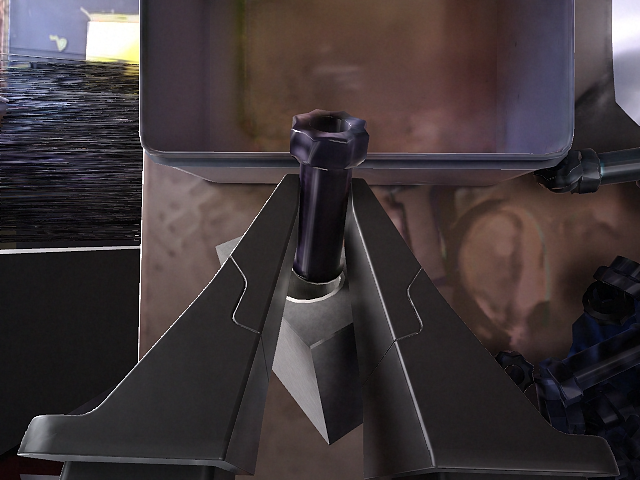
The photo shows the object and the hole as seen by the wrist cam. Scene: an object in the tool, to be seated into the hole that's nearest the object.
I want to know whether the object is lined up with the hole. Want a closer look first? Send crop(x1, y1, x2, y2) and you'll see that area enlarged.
crop(190, 100, 500, 410)
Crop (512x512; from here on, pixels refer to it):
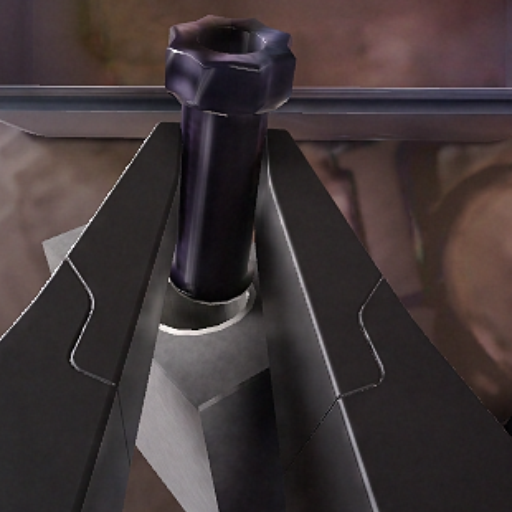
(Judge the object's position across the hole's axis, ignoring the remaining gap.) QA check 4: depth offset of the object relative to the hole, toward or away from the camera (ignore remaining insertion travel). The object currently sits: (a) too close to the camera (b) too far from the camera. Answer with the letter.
b
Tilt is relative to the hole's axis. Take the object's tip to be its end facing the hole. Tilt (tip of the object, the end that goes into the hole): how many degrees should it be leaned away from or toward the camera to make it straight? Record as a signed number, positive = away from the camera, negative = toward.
-10°
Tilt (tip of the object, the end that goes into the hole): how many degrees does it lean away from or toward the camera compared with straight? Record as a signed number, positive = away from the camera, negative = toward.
10°
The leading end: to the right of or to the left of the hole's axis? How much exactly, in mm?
right, 2.8 mm
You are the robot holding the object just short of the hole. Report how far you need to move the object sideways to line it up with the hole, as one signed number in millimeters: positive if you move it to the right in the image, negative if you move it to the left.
-2.8 mm
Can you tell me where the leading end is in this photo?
(210, 276)
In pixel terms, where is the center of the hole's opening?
(199, 299)
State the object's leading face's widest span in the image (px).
86 px
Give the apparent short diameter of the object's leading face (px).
57 px
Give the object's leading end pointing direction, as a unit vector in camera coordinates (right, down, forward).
[-0.07, 0.79, 0.62]
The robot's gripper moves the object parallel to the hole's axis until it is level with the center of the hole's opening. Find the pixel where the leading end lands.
(212, 288)
